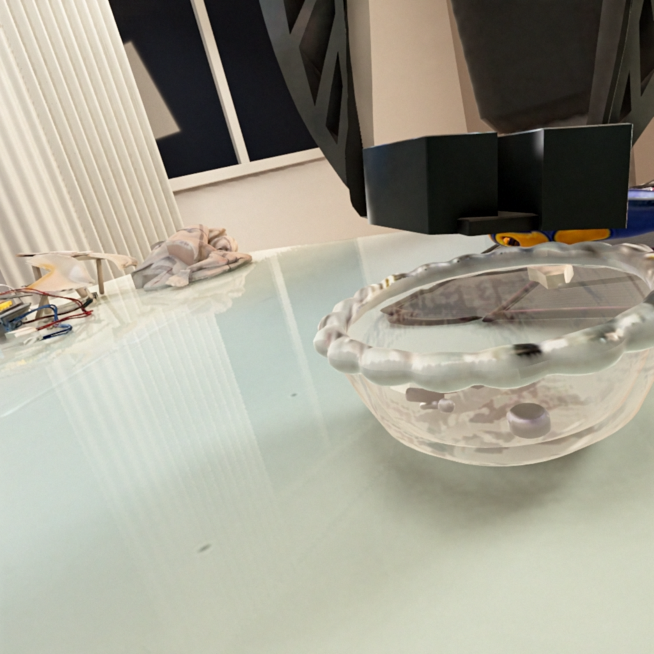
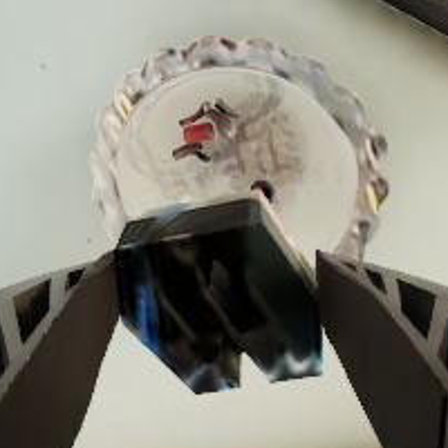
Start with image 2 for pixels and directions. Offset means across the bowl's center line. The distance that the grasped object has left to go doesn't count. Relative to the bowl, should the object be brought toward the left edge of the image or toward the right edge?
It should be brought toward the left edge.

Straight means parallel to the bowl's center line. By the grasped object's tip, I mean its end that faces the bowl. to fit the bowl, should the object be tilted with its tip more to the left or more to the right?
right

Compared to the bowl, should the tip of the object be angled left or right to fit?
Right.

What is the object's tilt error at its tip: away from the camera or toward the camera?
The tip is off by 6.3° away from the camera.

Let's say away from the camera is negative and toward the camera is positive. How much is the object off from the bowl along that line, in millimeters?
-12.8 mm

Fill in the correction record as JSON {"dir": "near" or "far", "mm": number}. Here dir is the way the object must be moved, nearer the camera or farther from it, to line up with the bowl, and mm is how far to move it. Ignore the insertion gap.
{"dir": "near", "mm": 12.8}
